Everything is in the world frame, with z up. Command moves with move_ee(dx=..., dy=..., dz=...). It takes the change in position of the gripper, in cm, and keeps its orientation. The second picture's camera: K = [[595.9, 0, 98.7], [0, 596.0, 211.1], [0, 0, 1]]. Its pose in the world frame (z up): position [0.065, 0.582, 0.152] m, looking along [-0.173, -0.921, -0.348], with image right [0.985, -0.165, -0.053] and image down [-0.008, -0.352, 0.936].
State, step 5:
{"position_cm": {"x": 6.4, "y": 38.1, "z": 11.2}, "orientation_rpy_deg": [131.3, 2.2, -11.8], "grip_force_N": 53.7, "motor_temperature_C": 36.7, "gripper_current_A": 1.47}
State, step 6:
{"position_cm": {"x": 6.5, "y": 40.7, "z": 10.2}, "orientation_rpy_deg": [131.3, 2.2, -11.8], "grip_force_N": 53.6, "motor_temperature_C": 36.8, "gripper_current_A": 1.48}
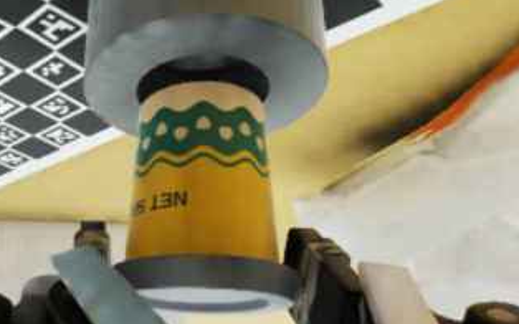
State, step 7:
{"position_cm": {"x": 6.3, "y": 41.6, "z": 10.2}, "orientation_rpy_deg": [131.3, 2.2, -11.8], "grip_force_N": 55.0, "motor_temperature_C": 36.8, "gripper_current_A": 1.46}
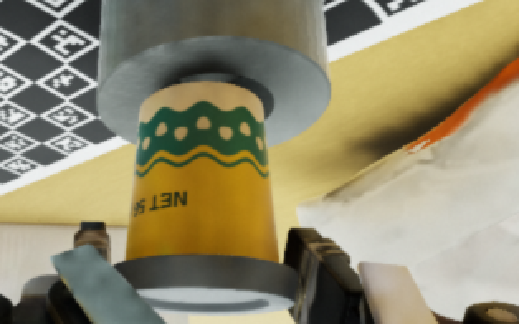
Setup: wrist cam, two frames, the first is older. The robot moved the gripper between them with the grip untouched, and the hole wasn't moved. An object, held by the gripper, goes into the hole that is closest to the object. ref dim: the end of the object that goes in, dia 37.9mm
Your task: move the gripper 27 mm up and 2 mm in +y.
move_ee(dx=0.0, dy=0.2, dz=2.7)

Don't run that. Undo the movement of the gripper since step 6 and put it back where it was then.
move_ee(dx=0.2, dy=-0.9, dz=0.0)
